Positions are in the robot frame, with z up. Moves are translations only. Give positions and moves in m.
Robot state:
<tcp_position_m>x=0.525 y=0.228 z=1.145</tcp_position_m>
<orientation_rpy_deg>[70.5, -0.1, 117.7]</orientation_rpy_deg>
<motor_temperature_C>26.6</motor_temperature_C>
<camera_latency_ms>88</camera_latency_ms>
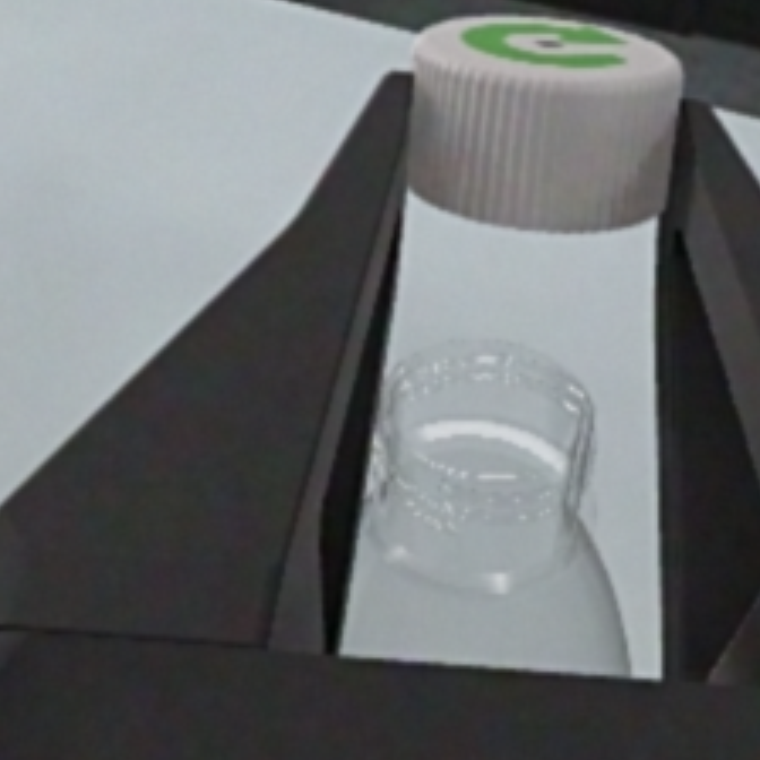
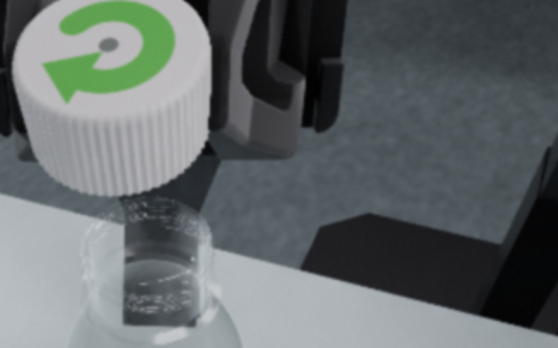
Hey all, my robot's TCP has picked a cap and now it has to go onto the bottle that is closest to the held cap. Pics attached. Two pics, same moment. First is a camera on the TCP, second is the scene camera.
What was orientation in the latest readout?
[70.5, -0.1, 117.7]
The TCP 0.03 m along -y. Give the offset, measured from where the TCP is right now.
x=0.000 y=-0.030 z=0.000
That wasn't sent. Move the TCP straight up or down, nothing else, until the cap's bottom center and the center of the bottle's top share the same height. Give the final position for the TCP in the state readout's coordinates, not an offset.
x=0.525 y=0.228 z=1.114
